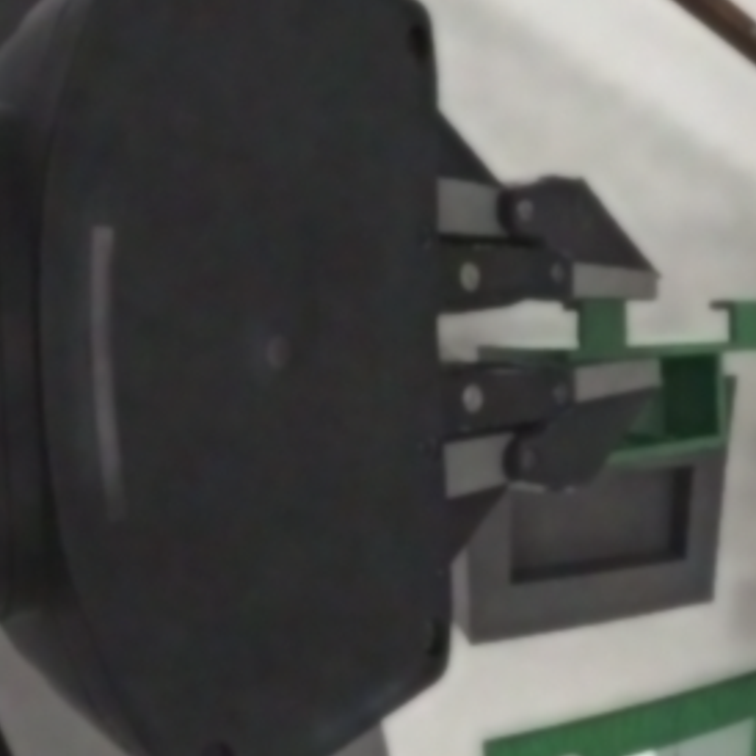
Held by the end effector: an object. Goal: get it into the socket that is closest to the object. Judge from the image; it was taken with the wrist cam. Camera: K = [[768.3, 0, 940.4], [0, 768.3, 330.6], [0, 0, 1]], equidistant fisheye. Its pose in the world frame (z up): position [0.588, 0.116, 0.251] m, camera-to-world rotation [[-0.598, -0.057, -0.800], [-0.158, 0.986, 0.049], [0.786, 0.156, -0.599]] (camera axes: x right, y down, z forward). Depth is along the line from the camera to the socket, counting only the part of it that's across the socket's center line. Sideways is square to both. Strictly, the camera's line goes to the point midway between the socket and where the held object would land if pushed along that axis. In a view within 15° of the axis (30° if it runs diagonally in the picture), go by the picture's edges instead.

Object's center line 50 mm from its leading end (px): [679, 406]
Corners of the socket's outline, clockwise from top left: [511, 475], [694, 465], [686, 560], [510, 585]
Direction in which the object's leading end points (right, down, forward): [-0.83, 0.00, 0.55]
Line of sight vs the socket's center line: 35°
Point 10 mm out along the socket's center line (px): [620, 533]
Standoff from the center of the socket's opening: 15.1 mm
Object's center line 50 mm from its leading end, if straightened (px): [667, 439]
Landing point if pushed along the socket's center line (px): [557, 382]
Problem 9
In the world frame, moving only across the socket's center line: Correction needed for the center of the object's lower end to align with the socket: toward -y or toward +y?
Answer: +y
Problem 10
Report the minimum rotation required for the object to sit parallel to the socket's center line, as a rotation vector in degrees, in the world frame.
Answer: [-9, 3, 0]
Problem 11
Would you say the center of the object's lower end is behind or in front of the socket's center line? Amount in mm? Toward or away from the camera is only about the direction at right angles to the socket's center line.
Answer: In front, 42.7 mm
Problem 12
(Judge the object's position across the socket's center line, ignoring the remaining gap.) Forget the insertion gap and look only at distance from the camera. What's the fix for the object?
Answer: Move it away from the camera.
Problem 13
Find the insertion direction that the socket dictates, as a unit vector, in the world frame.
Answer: [0.00, 0.00, -1.00]
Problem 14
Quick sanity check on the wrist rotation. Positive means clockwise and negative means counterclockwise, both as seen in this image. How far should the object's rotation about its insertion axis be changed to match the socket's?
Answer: 5°
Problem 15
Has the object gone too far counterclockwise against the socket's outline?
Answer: Yes
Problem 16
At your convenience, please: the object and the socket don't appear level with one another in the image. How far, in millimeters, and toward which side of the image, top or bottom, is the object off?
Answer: Toward the top, 29.2 mm
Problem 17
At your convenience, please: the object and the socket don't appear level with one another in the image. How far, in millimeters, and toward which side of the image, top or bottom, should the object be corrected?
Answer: Toward the bottom, 29.2 mm
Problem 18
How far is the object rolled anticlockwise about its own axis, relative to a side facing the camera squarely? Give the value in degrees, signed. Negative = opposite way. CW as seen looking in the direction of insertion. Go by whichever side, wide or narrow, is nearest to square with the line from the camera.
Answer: 11
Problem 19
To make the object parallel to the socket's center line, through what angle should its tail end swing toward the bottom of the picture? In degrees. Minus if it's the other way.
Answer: 10
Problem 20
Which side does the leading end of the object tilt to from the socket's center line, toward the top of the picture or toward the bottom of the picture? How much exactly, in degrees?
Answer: Down, 10°
